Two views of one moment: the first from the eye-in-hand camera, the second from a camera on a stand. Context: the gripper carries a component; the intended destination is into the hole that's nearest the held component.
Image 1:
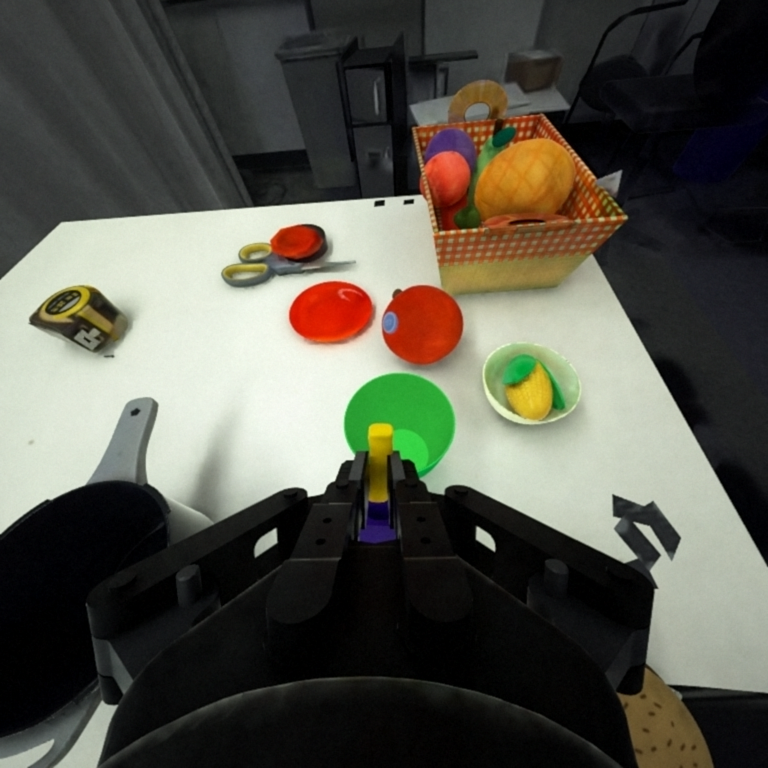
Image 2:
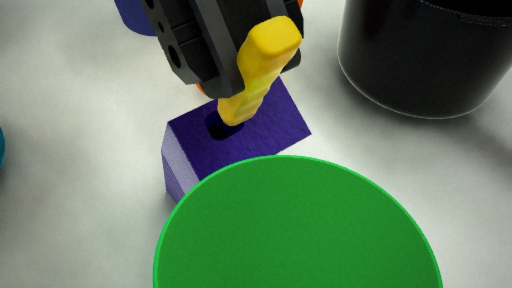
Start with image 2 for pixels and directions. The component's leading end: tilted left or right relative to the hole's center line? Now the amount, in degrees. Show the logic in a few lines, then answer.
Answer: Leading end at (235, 111)
50 mm back along its center line: (275, 34)
If it were straight, that would be at (280, 53)
The difference has a component of 4.1 px left
At about 4.22 px/mm, that's 4.1 / 4.22 = 1.0 mm
Its tail end leans asin(1.0 / 50) = 1° that way, so its leading end points right
Final answer: 1° right
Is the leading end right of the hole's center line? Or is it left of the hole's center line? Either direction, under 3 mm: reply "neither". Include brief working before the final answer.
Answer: Leading end at (235, 111), hole at (224, 122)
Gap along the axis ≈ 13.3 mm
Pushed straight in, it lands at (228, 120)
Its miss has a component of 3.7 px right
Scale that way ≈ 2.73 px/mm
Offset = 3.7 / 2.73 = 1.4 mm
Final answer: neither
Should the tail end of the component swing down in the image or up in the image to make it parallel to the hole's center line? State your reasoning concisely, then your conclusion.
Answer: Leading end at (235, 111)
50 mm back along its center line: (275, 34)
If it were straight, that would be at (280, 53)
The difference has a component of 18.5 px up in the image
At about 4.1 px/mm, that's 18.5 / 4.1 = 4.5 mm
Its tail end leans asin(4.5 / 50) = 5° that way, so its leading end points down in the image
Final answer: down
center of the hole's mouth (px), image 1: (379, 512)
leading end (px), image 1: (377, 496)
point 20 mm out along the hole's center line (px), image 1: (381, 488)
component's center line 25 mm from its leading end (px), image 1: (379, 466)
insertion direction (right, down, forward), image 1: [-0.06, 0.89, 0.45]
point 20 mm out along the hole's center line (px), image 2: (235, 107)
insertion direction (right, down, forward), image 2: [-0.25, 0.19, 0.95]
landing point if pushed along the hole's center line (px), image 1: (376, 512)
